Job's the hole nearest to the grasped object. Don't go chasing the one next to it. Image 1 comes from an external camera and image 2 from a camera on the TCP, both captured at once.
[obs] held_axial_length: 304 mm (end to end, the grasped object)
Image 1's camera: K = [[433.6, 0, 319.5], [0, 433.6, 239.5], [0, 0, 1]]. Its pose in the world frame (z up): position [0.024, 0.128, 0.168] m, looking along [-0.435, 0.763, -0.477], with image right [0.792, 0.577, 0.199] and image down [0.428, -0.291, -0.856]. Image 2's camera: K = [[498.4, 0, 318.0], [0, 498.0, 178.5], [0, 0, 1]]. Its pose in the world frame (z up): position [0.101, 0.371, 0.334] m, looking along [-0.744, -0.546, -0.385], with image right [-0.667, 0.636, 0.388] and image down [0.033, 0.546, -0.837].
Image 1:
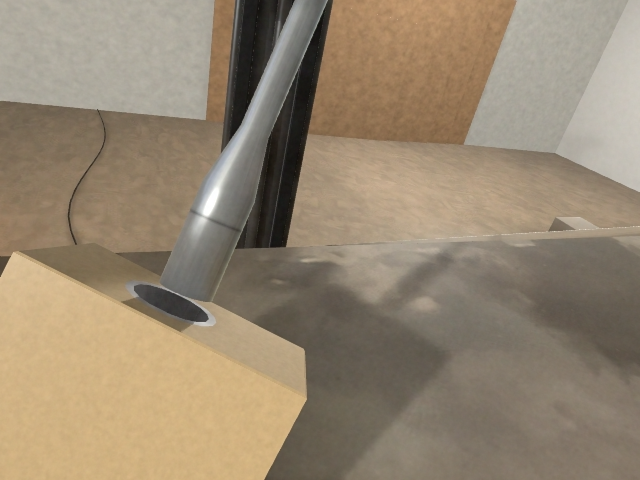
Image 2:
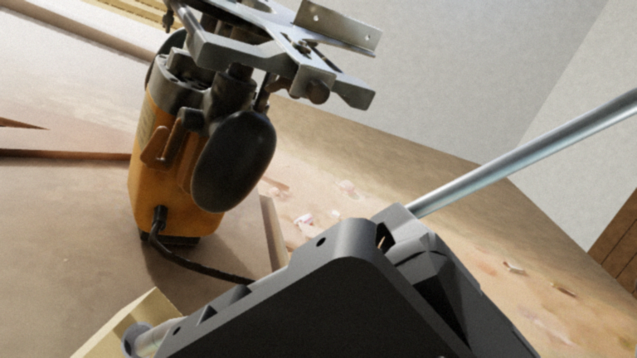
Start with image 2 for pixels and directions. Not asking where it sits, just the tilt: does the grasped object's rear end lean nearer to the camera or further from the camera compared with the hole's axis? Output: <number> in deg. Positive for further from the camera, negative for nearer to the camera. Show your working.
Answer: If it were straight, the grasped object would be seen about 27° from end-on
It's seen about 34° from end-on
Its rear end leans 34 - 27 = 7° further from the camera, so its leading end points nearer to the camera
Answer: 7
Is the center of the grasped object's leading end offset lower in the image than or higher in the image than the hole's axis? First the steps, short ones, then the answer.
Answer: Leading end at [144, 345], hole at [139, 341]
Gap along the axis ≈ 3.4 mm
Pushed straight in, it lands at [141, 346]
Its miss has a component of 5.7 px toward the bottom of the picture
Scale that way ≈ 1.64 px/mm
Offset = 5.7 / 1.64 = 3.5 mm
Answer: Lower
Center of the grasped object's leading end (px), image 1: [185, 291]
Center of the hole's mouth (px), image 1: [172, 302]
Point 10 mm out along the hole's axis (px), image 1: [189, 269]
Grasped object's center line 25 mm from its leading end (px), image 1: [219, 207]
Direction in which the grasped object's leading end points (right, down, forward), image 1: [-0.37, 0.93, -0.02]
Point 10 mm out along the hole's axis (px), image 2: [147, 337]
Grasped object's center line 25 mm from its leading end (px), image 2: [167, 333]
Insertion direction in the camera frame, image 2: [-0.66, 0.44, 0.61]
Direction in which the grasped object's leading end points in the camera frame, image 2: [-0.73, 0.46, 0.52]
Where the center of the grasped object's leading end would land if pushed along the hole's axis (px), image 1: [180, 302]
